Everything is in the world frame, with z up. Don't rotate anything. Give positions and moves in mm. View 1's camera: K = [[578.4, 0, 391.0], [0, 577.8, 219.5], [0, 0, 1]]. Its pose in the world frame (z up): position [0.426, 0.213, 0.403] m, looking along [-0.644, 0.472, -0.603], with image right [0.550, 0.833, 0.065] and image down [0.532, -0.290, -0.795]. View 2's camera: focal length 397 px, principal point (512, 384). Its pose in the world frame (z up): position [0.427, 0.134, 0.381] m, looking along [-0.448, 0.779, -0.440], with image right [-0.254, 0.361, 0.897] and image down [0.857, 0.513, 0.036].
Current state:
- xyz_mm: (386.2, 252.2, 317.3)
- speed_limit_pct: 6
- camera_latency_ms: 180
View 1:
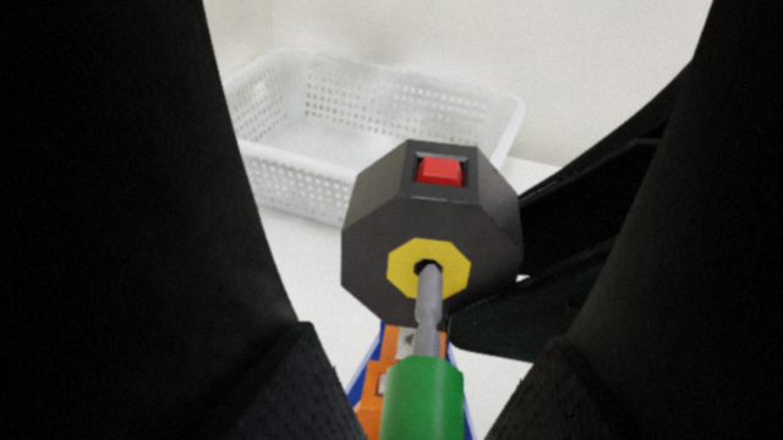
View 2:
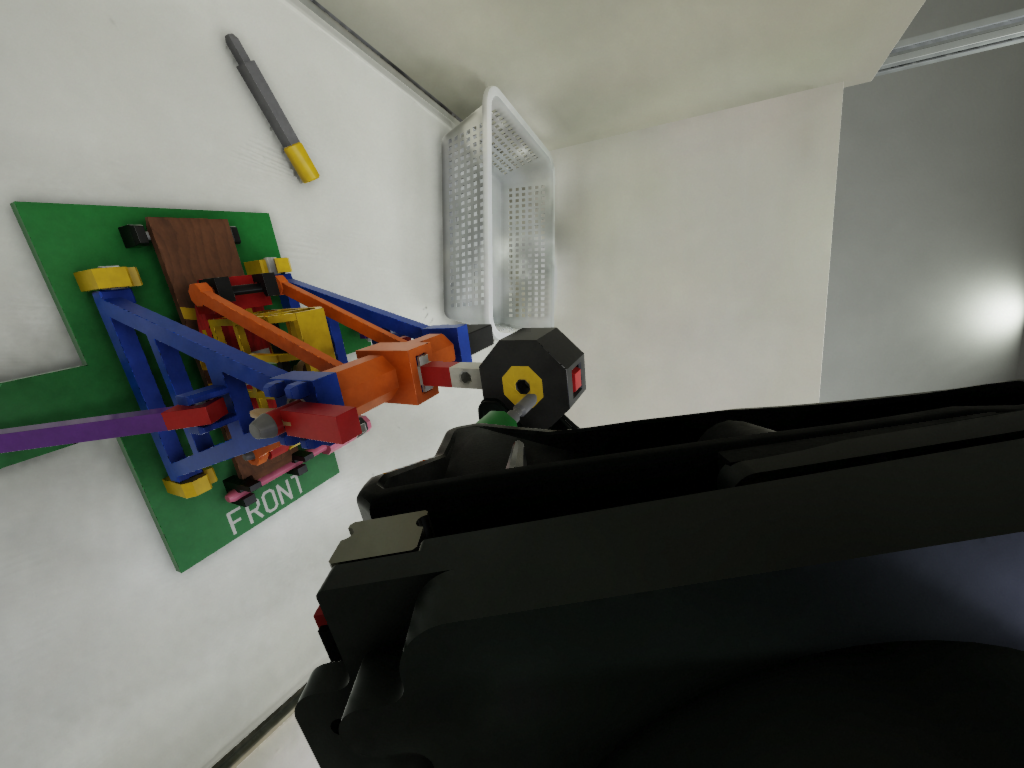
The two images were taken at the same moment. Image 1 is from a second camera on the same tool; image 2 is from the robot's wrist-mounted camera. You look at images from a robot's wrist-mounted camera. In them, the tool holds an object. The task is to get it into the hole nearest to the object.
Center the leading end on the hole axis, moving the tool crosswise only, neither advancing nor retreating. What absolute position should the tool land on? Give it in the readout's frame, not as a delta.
(385.9, 252.2, 306.3)
